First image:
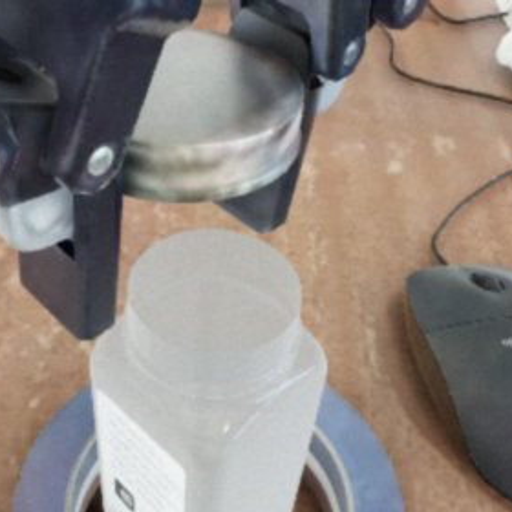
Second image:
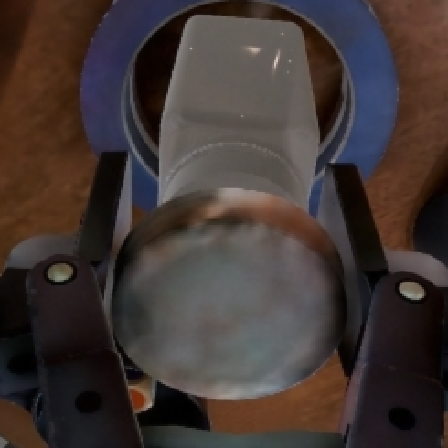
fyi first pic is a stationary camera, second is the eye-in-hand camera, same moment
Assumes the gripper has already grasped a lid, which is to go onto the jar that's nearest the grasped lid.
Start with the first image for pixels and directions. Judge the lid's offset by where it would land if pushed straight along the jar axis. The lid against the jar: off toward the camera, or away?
away
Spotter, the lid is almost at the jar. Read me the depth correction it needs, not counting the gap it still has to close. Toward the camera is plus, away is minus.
+7.1 mm
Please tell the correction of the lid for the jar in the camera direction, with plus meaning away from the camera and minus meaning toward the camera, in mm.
-7.1 mm
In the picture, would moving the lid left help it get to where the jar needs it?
No
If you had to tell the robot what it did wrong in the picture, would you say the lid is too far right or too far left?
I'd say it's too far left.
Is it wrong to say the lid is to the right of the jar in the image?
Yes
